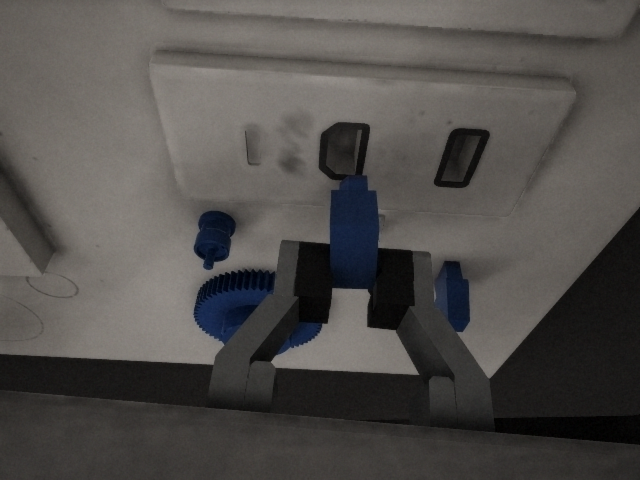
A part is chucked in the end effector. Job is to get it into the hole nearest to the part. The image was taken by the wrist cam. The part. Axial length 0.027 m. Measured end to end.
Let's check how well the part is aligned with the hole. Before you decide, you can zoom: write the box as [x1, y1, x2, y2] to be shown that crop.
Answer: [230, 80, 460, 310]
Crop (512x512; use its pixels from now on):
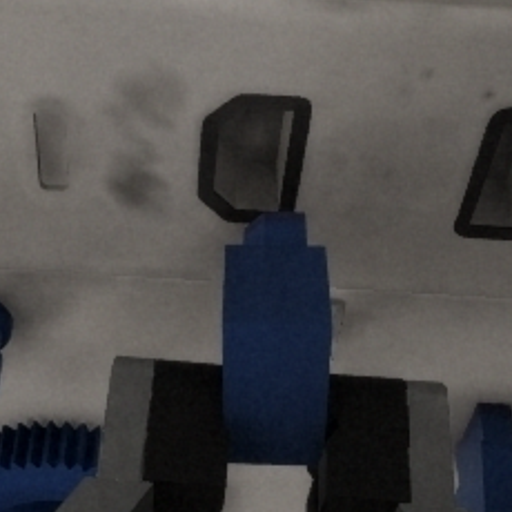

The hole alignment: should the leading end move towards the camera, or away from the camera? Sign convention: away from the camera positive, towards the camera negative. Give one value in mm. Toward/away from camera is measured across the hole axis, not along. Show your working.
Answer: Leading end at (273, 269), hole at (251, 163)
Gap along the axis ≈ 14.5 mm
Pushed straight in, it lands at (271, 196)
Its miss has a component of 33.6 px away from the camera
Scale that way ≈ 5.39 px/mm
Offset = 33.6 / 5.39 = 6.2 mm
So: -6.2

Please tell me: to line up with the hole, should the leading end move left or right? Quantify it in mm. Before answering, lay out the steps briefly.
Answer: Leading end at (273, 269), hole at (251, 163)
Gap along the axis ≈ 14.5 mm
Pushed straight in, it lands at (271, 196)
Its miss has a component of 19.8 px right
Scale that way ≈ 7.09 px/mm
Offset = 19.8 / 7.09 = 2.8 mm
So: left, 2.8 mm

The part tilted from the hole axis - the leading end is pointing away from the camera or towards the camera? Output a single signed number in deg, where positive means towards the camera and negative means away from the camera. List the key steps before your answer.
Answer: If it were straight, the part would be seen about 46° from end-on
It's seen about 33° from end-on
Its back end leans 46 - 33 = 13° towards the camera, so its leading end points away from the camera
So: -13

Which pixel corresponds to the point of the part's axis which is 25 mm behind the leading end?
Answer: (274, 388)

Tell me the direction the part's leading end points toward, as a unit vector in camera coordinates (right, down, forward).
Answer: [0.05, -0.62, 0.79]

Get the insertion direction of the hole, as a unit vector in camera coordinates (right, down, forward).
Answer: [0.03, -0.78, 0.63]

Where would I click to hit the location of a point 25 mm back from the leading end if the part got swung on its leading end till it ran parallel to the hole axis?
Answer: (276, 420)
